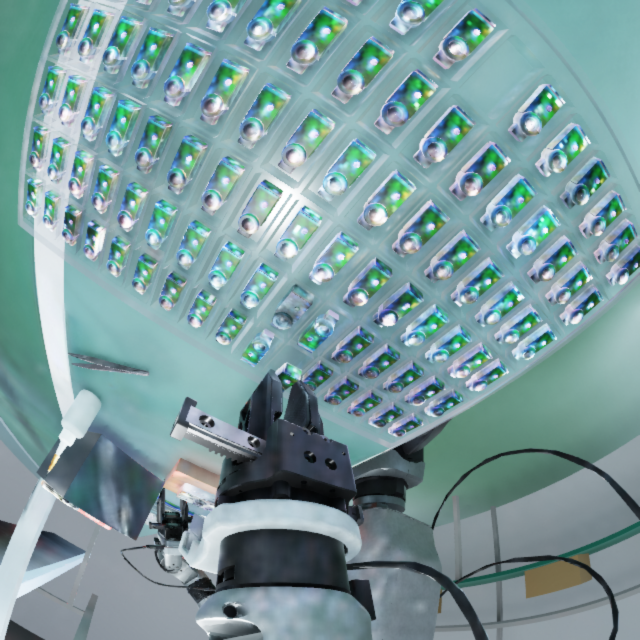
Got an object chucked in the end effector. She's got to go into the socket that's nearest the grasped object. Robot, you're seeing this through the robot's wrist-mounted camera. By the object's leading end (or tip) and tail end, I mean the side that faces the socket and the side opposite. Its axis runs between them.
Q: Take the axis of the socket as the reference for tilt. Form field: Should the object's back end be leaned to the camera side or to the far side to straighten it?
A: The back end should be leaned 7° to the camera side.
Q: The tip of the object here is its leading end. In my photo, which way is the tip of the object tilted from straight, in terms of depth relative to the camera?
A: Toward the camera
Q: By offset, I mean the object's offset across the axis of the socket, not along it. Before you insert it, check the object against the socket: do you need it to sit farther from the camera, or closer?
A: Farther
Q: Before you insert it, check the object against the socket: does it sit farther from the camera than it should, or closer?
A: Closer
